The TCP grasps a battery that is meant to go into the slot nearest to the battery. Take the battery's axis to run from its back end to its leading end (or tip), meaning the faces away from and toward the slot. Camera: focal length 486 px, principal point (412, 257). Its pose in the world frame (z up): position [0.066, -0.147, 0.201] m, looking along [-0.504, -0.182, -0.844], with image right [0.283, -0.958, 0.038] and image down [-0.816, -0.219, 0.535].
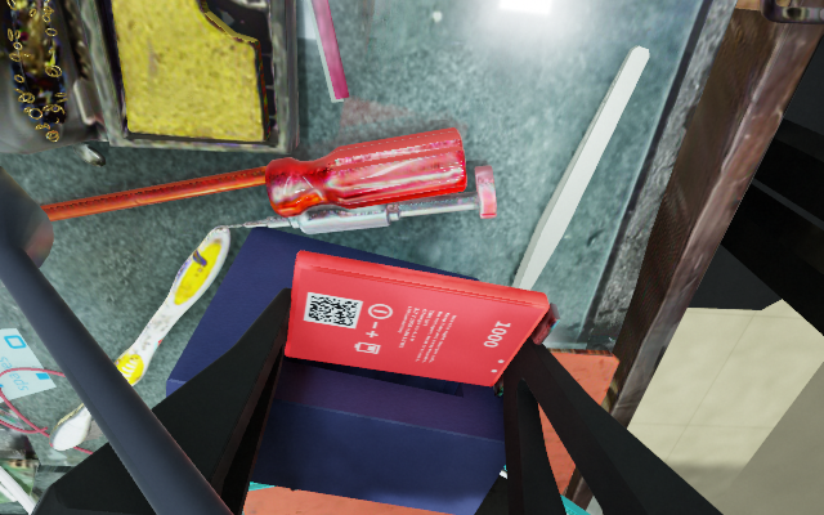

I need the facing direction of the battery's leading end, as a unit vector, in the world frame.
[-0.97, -0.04, -0.22]
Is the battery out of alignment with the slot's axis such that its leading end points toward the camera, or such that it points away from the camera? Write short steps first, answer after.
If it were straight, the battery would be seen about 47° from end-on
It's seen about 34° from end-on
Its back end leans 47 - 34 = 13° toward the camera, so its leading end points away from the camera
So: Away
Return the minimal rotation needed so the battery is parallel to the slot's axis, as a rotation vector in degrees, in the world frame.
[0, 13, -2]
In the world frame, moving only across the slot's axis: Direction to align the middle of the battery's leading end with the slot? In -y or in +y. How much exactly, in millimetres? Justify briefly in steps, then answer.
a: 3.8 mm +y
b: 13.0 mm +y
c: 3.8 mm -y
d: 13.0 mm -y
Move right ≈ -12.7 mm, along [0.00, -0.98, 0.21]
Move away from the camera ≈ -2.6 mm, along [0.00, -0.21, -0.98]
y: -12.7 × -0.98 + -2.6 × -0.21 = 13.0 mm
So: b
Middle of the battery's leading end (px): (396, 368)
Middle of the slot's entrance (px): (355, 363)
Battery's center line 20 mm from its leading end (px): (411, 331)
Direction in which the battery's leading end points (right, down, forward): [-0.24, 0.69, 0.69]
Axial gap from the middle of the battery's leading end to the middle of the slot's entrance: 1.1 mm
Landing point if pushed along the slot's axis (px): (395, 370)
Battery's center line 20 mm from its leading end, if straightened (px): (414, 320)
